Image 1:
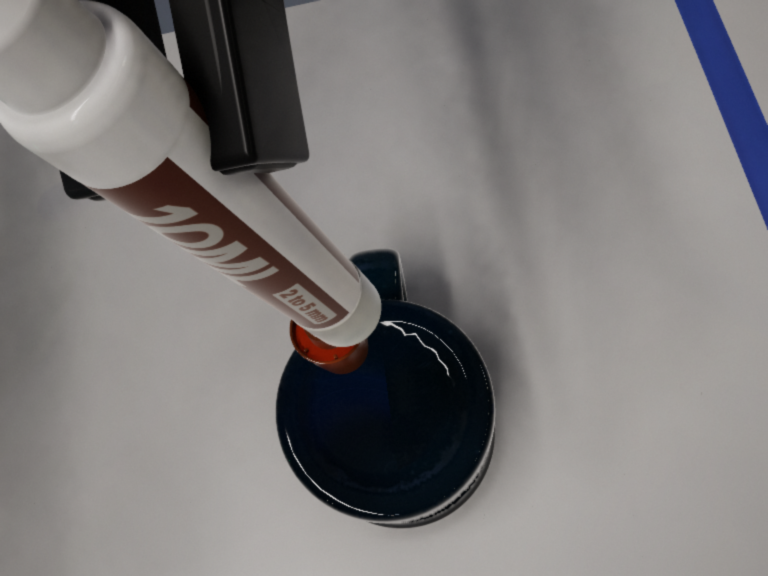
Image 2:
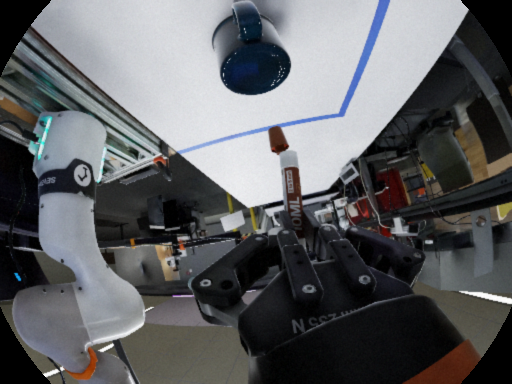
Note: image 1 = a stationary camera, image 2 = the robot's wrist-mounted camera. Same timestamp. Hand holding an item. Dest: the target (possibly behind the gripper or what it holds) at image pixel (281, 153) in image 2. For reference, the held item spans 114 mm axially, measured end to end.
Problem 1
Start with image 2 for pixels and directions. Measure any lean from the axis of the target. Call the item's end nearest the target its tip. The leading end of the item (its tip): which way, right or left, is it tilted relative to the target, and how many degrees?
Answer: Right, 9°
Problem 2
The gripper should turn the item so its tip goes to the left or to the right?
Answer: So the tip goes to the left.
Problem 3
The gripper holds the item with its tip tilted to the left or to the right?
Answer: The tip is tilted to the right.
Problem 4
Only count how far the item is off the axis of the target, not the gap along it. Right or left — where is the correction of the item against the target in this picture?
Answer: Left
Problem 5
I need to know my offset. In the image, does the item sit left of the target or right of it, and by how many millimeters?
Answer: Right of it, 6.3 mm
